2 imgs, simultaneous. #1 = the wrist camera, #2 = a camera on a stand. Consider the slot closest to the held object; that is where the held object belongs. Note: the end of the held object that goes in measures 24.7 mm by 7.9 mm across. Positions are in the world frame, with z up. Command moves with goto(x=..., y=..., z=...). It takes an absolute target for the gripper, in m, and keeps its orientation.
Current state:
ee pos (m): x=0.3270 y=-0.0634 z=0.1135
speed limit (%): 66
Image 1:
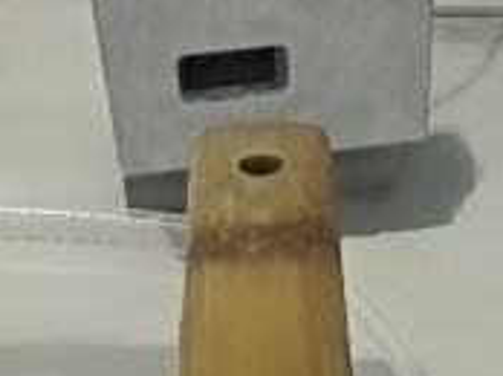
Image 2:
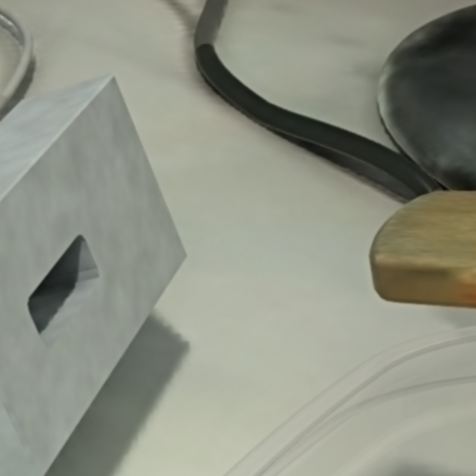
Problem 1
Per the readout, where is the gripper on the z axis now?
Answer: 0.1135
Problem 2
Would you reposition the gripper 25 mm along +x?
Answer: goto(x=0.3520, y=-0.0634, z=0.1135)
